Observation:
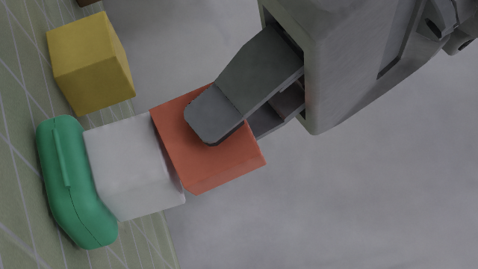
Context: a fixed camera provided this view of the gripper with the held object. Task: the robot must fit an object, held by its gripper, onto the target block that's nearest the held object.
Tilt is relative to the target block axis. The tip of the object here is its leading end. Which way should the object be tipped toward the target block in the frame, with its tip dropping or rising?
rising

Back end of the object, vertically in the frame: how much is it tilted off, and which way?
5°, up

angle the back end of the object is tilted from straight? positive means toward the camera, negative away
-2°

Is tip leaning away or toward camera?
toward
